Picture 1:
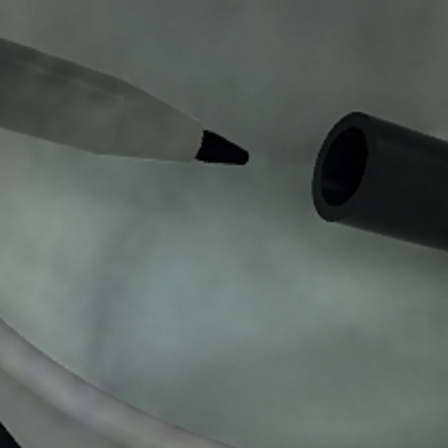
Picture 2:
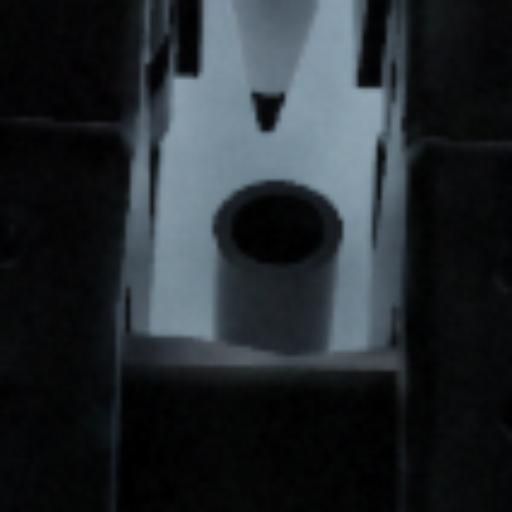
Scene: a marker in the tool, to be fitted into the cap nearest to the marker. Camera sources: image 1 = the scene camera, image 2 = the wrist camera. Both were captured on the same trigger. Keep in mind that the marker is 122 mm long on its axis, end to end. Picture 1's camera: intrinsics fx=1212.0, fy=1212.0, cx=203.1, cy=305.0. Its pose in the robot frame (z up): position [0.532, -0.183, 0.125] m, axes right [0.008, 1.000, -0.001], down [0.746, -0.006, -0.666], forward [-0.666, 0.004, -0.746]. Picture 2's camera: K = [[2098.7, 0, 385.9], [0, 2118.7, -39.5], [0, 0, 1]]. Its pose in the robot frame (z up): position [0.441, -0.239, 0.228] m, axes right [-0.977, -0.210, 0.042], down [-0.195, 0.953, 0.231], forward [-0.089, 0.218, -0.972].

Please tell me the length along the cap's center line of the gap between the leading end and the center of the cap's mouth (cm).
1.2 cm
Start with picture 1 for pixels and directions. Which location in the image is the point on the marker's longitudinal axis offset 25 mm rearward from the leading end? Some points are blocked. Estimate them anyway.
(35, 94)
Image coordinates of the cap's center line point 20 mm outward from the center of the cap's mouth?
(189, 119)
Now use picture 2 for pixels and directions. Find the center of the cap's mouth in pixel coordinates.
(278, 229)
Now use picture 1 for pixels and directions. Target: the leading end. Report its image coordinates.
(249, 159)
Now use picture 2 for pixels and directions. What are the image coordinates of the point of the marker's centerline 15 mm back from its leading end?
(273, 14)
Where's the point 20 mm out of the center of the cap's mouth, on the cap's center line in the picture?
(285, 82)
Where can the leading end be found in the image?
(266, 130)
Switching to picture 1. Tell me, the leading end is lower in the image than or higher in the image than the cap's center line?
lower
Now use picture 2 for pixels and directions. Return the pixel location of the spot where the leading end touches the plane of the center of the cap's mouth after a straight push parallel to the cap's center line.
(262, 216)
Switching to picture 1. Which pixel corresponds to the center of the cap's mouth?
(343, 166)
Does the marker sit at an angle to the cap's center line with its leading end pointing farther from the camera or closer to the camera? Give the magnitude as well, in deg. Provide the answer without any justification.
closer, 0.7°
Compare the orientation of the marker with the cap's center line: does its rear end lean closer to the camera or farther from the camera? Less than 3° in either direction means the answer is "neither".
neither
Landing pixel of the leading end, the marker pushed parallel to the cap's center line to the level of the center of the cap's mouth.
(339, 185)
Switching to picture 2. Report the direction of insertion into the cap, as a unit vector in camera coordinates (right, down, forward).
[-0.07, 0.75, 0.65]
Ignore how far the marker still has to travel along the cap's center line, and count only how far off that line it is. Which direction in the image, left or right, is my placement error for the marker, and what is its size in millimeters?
Left, 2 mm
